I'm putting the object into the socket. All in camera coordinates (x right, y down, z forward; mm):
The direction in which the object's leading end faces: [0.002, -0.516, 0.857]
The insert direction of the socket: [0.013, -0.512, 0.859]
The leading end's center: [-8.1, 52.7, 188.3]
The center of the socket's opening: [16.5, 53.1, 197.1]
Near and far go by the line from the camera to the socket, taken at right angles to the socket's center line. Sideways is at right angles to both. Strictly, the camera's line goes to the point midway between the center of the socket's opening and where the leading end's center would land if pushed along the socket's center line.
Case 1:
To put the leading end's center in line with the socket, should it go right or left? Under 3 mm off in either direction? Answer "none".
Right
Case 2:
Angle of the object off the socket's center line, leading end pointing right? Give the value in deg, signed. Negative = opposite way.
-0.6
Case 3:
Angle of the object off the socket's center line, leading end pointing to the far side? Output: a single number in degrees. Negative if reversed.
-0.2
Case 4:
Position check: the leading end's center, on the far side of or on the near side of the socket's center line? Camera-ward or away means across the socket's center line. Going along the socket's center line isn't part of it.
Near side
